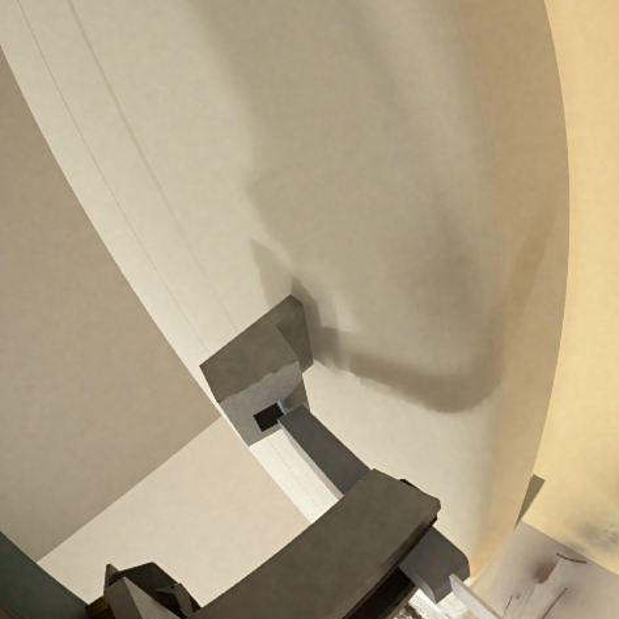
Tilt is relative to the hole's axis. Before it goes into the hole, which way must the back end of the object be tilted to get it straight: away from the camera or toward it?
The back end must be tilted 28° away from the camera.

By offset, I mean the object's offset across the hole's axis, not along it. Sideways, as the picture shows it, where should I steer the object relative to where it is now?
Further left

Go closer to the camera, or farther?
Closer.

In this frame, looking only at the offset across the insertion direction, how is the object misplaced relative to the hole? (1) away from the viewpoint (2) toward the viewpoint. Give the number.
1
